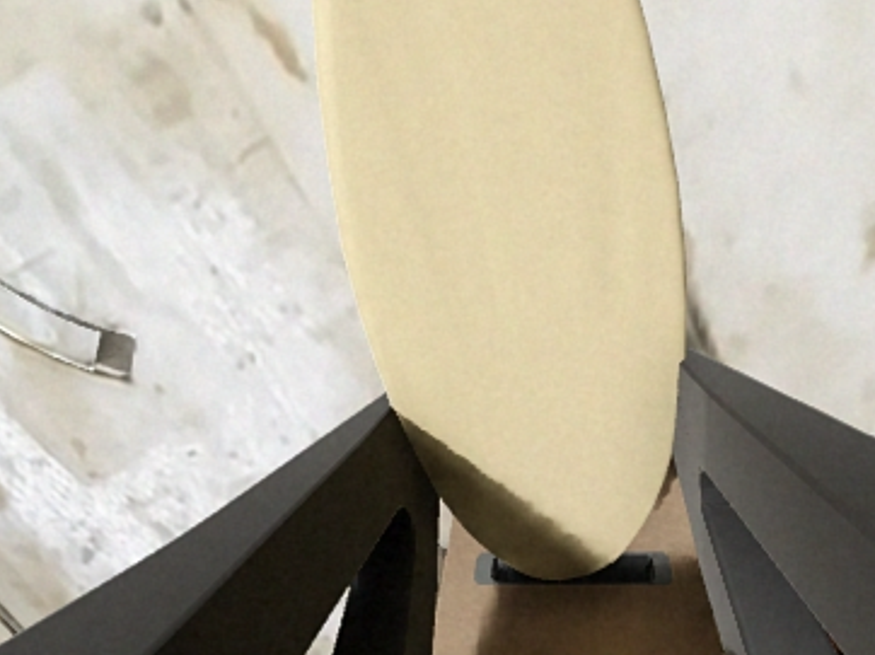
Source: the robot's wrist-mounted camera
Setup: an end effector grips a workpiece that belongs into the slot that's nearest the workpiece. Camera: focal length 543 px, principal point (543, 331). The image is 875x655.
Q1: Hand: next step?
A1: Swing the workpiece's tail end 4.4° right and 6.9° farther from the camera, pivoting on its leading end. Turn it 9.4° clockwise, as seen from its tail end. Move the workpiece 3.5 mm farther from the camera. Then guide it straight in.
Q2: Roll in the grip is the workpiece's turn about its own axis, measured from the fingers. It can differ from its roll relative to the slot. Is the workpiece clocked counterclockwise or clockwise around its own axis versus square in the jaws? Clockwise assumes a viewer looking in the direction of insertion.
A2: Counterclockwise
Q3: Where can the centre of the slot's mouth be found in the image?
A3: (572, 568)
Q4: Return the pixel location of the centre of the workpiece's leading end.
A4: (573, 568)
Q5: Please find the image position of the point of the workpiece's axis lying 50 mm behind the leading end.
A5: (540, 376)
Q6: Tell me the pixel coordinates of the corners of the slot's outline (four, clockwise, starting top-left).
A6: (492, 554), (652, 554), (656, 582), (490, 582)
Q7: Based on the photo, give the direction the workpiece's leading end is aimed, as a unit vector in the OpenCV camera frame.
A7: [0.11, 0.72, 0.68]
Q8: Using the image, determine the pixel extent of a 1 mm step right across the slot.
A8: 5.4
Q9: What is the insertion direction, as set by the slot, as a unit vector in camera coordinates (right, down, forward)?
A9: [0.03, 0.80, 0.60]
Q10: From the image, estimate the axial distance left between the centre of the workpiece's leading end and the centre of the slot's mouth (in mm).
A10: 6.0 mm
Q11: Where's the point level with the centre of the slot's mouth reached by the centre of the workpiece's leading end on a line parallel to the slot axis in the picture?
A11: (573, 586)
